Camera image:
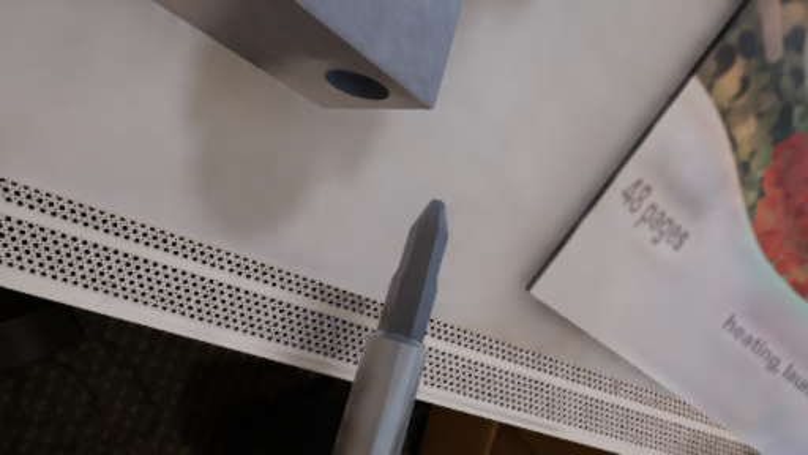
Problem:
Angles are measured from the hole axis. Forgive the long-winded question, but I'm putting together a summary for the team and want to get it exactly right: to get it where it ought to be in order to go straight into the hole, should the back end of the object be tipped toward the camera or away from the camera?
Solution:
Away

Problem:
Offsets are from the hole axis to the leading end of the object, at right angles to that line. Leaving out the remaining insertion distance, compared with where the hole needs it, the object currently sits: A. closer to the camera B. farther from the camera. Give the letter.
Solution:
A

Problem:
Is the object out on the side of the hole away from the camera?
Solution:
No

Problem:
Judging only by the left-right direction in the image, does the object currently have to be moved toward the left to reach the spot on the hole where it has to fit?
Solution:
Yes
